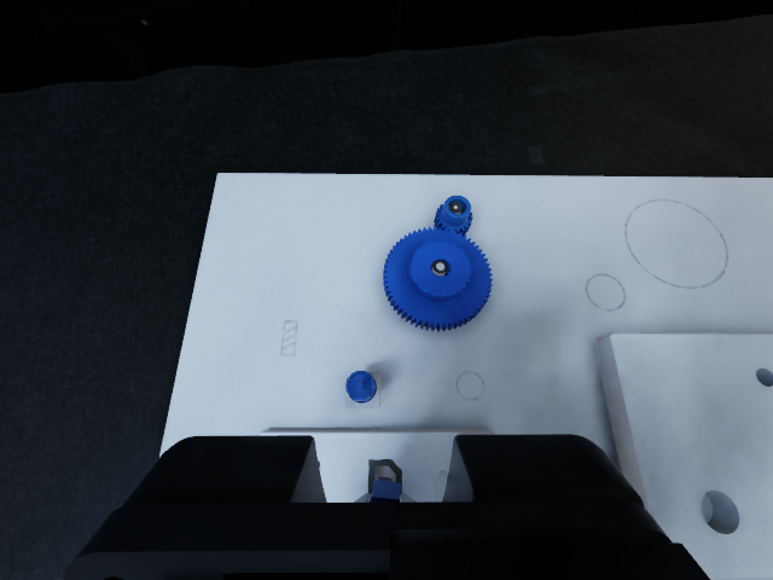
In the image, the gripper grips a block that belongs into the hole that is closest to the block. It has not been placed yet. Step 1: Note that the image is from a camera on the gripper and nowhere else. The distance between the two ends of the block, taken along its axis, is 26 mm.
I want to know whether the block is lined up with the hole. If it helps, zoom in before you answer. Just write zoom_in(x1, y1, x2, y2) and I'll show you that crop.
zoom_in(310, 430, 440, 560)
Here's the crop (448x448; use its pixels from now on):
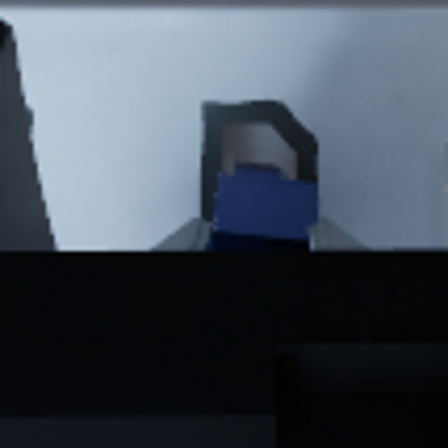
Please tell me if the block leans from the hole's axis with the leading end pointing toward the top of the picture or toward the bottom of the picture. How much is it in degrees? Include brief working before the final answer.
Leading end at (259, 231)
10 mm back along its center line: (259, 268)
If it were straight, that would be at (259, 248)
The difference has a component of 20.3 px toward the bottom of the picture
At about 9.42 px/mm, that's 20.3 / 9.42 = 2.2 mm
Its back end leans asin(2.2 / 10) = 13° that way, so its leading end points toward the top of the picture
Answer: 13° up
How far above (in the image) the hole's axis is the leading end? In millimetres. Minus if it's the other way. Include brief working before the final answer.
Leading end at (259, 231), hole at (258, 201)
Gap along the axis ≈ 4.3 mm
Pushed straight in, it lands at (258, 225)
Its miss has a component of 23.8 px toward the bottom of the picture
Scale that way ≈ 8.5 px/mm
Offset = 23.8 / 8.5 = 2.8 mm
Answer: -2.8
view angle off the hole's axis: 9°
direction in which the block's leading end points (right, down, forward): [0.00, 0.14, 0.99]
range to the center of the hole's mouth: 18.7 cm
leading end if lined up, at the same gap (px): (259, 207)
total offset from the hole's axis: 2.8 mm
